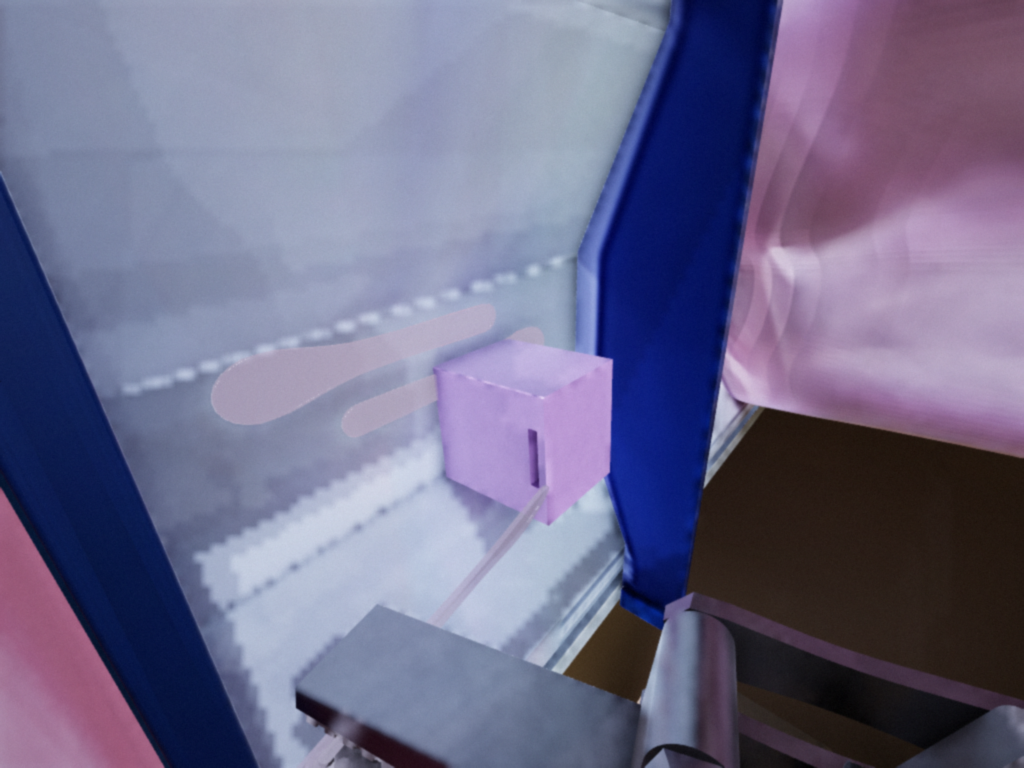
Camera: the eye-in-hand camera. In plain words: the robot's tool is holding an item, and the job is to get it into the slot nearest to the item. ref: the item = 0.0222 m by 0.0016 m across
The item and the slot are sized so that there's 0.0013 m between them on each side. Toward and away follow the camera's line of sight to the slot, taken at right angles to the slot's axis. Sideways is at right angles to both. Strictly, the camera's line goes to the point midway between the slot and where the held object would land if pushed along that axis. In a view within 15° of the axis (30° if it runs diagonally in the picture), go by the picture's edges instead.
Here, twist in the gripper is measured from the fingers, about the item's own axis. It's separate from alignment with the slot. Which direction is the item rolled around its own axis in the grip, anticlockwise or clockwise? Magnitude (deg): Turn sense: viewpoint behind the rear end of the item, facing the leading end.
16° clockwise
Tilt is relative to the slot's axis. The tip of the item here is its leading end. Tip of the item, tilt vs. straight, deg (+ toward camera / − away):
-16°
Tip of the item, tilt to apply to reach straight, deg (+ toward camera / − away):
16°
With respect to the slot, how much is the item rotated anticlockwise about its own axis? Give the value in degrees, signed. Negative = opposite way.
-22
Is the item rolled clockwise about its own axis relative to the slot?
Yes
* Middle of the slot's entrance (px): [533, 459]
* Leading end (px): [543, 497]
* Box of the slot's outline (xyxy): [527, 428, 539, 488]
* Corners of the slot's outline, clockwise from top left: [527, 428], [536, 431], [539, 488], [530, 485]
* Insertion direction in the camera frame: [0.65, -0.32, 0.69]
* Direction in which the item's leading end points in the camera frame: [0.43, -0.23, 0.87]
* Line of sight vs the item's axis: 35°
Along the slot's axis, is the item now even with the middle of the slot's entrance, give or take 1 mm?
Yes
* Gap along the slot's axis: 0.5 mm
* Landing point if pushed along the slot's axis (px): [544, 496]
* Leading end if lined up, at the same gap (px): [532, 459]
